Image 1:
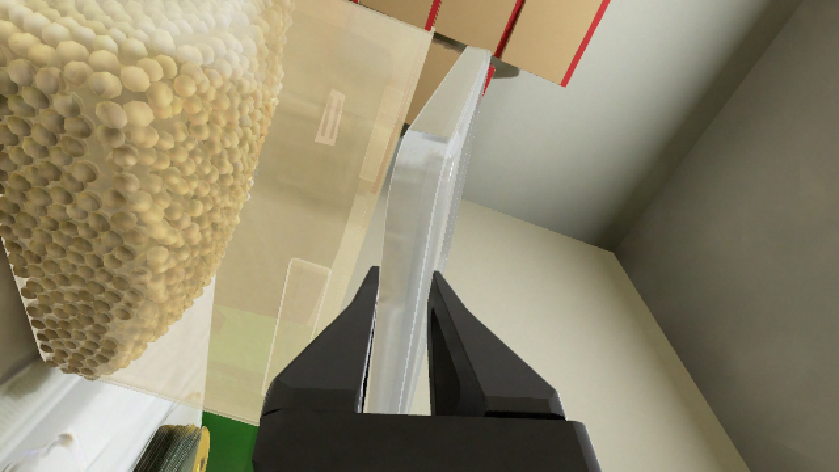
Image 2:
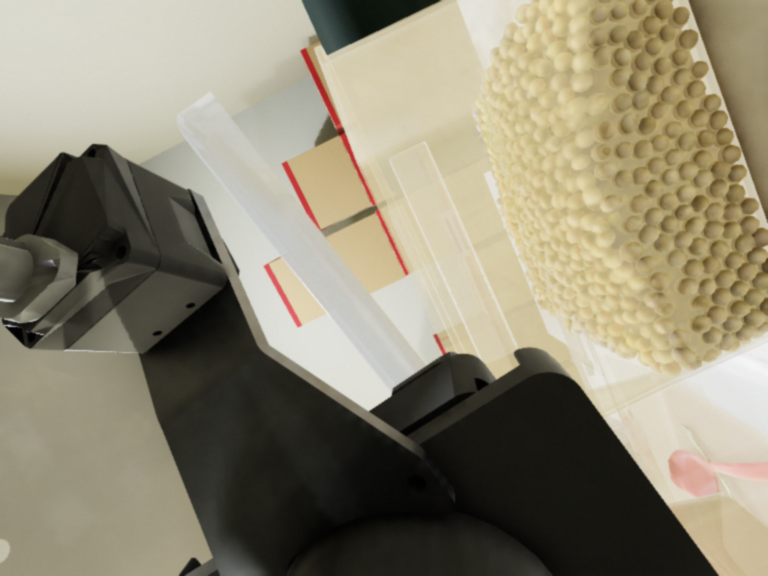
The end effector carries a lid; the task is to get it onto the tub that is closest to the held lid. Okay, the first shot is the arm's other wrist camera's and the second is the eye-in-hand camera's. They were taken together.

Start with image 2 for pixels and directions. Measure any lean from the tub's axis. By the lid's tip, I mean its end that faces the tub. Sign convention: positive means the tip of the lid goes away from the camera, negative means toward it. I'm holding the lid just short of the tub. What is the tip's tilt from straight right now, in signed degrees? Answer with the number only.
6.3

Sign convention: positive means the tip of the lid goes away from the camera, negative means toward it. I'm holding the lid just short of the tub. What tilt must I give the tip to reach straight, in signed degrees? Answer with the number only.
-6.3

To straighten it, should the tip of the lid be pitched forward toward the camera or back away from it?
The tip should be pitched forward toward the camera.

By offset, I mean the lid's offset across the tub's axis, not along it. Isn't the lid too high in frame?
Yes

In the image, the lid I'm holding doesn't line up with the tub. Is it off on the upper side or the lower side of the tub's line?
upper

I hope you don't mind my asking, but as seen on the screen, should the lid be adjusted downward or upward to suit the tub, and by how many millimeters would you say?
Downward, 2 mm

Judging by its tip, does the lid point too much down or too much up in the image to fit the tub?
up

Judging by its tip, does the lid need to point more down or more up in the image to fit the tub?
down
